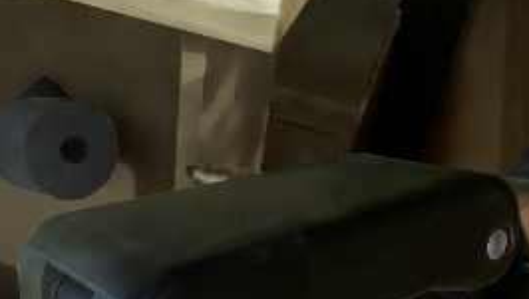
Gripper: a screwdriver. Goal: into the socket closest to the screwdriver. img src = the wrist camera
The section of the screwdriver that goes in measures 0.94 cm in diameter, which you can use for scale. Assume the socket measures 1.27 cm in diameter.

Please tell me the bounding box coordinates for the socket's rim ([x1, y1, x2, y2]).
[60, 135, 87, 164]
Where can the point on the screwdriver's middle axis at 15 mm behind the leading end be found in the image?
[212, 175]
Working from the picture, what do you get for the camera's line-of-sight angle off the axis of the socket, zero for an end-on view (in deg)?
26°
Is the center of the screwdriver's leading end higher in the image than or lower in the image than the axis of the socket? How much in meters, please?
Higher, 0.0001 m
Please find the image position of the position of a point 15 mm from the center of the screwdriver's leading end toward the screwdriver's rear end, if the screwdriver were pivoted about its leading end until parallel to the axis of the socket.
[213, 173]
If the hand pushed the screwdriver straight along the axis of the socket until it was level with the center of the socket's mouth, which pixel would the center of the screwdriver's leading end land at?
[61, 147]
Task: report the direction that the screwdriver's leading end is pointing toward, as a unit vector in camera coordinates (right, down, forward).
[-0.66, -0.13, 0.74]
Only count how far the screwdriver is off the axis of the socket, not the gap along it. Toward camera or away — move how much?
5.7 mm away from the camera.
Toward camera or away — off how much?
5.7 mm toward the camera.
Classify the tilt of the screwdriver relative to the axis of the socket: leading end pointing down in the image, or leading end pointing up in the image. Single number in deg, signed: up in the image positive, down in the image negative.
3
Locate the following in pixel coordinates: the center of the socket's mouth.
[73, 150]
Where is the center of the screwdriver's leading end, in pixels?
[186, 169]
